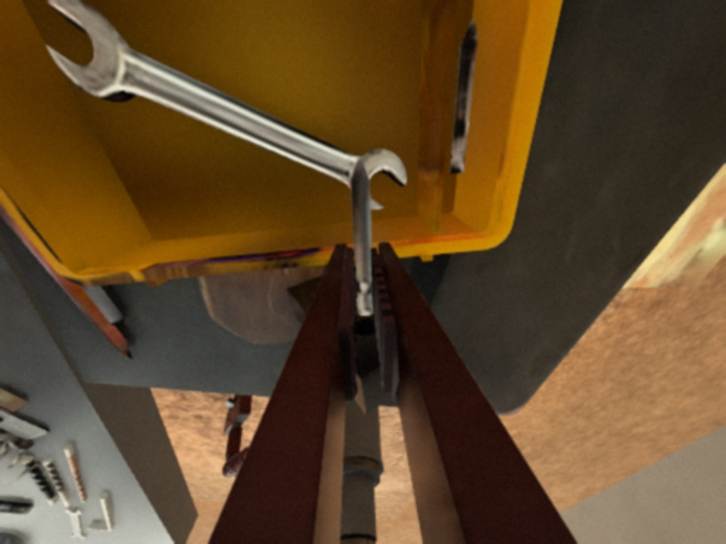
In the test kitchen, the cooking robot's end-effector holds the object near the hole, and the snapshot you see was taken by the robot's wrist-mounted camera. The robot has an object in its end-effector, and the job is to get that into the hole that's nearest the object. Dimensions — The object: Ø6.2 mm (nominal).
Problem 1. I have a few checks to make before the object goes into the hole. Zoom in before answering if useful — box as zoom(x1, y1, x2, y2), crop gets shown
zoom(280, 210, 430, 360)
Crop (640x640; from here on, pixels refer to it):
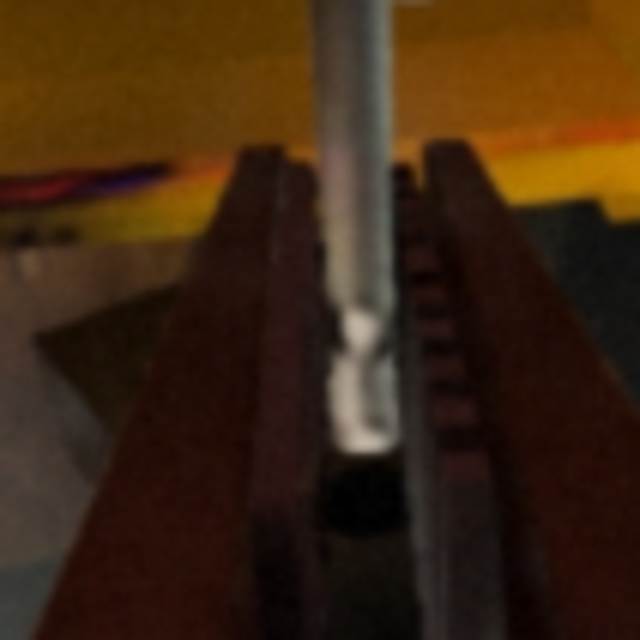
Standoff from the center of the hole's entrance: 7.2 mm
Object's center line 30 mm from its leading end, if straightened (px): [329, 120]
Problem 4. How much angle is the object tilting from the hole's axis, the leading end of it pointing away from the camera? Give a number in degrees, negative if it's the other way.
-11
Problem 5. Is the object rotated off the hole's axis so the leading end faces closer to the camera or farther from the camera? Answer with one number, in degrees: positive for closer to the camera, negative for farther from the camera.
11
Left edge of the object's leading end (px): [331, 441]
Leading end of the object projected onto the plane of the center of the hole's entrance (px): [372, 501]
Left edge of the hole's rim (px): [312, 506]
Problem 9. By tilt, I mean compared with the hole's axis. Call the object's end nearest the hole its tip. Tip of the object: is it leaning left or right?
Left.
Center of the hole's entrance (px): [365, 500]
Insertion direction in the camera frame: [0.10, 0.89, 0.45]
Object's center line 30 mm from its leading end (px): [353, 104]
